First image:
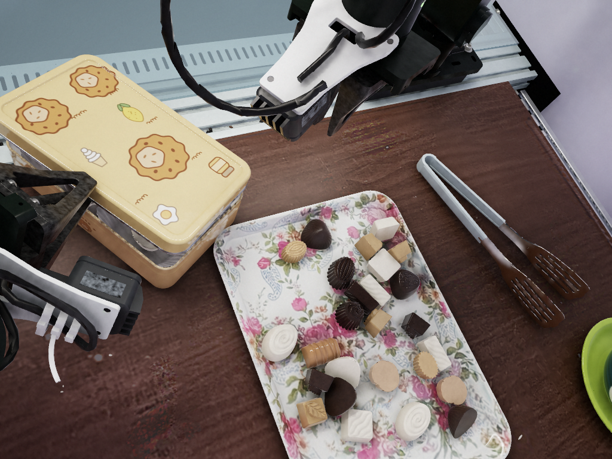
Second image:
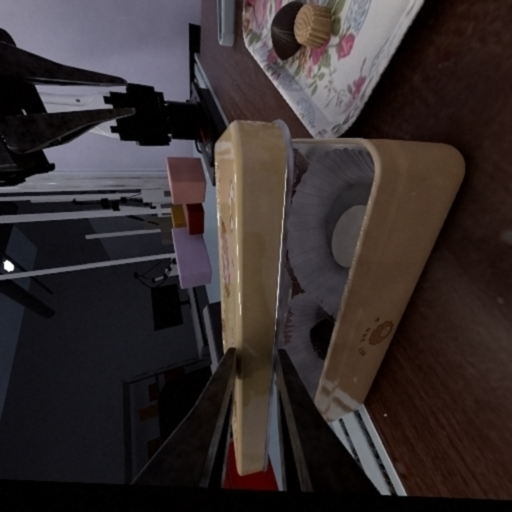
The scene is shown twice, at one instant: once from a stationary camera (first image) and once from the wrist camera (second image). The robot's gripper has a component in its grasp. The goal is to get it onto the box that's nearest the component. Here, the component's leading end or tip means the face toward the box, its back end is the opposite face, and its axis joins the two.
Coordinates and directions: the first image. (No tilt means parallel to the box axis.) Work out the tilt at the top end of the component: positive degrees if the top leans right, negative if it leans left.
+7°

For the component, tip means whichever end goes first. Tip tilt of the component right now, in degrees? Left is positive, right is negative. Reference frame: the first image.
+7°

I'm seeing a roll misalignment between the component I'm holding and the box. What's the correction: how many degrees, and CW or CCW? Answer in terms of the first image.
4° CW

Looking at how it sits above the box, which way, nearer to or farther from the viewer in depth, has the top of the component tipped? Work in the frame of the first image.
Away from the viewer

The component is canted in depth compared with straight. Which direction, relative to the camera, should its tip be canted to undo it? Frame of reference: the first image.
Away from the camera
